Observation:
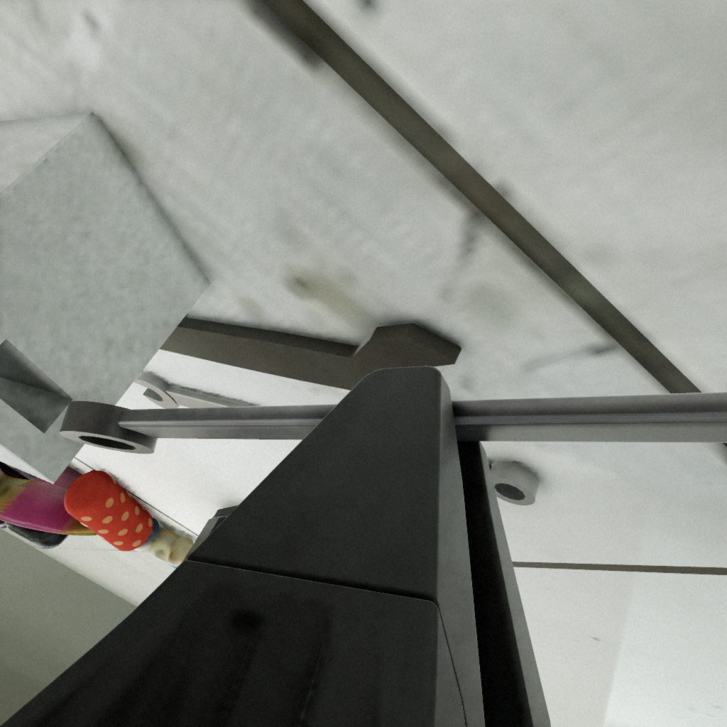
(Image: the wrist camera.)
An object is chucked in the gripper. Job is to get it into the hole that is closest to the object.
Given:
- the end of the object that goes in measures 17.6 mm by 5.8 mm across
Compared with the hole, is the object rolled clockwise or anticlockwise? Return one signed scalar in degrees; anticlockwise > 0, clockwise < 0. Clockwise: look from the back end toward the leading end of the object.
+18.6
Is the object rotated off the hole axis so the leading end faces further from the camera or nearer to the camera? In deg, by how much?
Further, 4.8 deg
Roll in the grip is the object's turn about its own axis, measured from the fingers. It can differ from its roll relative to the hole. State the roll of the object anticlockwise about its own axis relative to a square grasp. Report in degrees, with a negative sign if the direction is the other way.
+18.8
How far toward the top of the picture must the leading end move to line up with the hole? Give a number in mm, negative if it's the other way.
+4.4
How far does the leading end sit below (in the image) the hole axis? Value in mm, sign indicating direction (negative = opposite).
+4.4
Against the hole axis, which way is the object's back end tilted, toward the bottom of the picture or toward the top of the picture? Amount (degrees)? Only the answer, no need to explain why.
Up, 11.1 deg
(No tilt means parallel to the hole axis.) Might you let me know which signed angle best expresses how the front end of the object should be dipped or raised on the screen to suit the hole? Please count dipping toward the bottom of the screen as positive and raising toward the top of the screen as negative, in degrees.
-11.1°
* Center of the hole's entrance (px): [25, 388]
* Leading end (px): [84, 428]
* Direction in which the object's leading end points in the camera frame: [-0.85, 0.06, 0.53]
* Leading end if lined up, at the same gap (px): [88, 406]
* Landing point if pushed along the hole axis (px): [22, 408]
